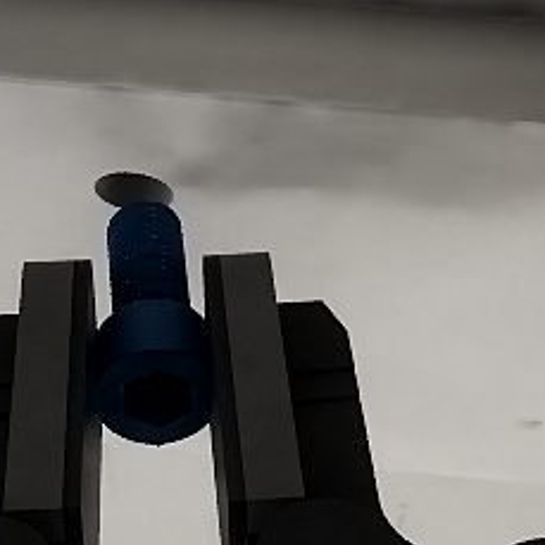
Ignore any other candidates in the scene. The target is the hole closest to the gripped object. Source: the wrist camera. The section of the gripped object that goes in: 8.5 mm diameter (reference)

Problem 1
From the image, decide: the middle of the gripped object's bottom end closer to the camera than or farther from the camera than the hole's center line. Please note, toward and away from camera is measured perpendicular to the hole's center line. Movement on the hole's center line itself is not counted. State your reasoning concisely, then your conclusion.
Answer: Leading end at [144, 227], hole at [134, 193]
Gap along the axis ≈ 6.6 mm
Pushed straight in, it lands at [151, 175]
Its miss has a component of 19.6 px closer to the camera
Scale that way ≈ 4.16 px/mm
Offset = 19.6 / 4.16 = 4.7 mm
Final answer: closer

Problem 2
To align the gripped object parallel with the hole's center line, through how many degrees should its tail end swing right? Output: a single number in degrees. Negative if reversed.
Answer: -8

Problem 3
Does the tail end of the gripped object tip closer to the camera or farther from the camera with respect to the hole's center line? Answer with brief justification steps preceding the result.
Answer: If it were straight, the gripped object would be seen about 63° from end-on
It's seen about 36° from end-on
Its tail end leans 63 - 36 = 27° closer to the camera, so its leading end points farther from the camera
Final answer: closer

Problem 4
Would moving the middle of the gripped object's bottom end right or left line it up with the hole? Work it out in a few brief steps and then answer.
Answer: Leading end at [144, 227], hole at [134, 193]
Gap along the axis ≈ 6.6 mm
Pushed straight in, it lands at [151, 175]
Its miss has a component of 15.0 px right
Scale that way ≈ 8.83 px/mm
Offset = 15.0 / 8.83 = 1.7 mm
Final answer: left

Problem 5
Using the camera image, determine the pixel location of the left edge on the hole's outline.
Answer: [94, 186]

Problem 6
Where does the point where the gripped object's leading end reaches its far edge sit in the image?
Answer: [141, 258]

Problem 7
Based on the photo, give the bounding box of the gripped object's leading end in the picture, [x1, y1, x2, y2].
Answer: [106, 197, 181, 257]

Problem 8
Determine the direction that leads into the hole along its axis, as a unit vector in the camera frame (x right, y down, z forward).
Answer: [0.10, -0.88, 0.45]

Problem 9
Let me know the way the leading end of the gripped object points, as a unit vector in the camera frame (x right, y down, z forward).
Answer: [-0.10, -0.60, 0.80]
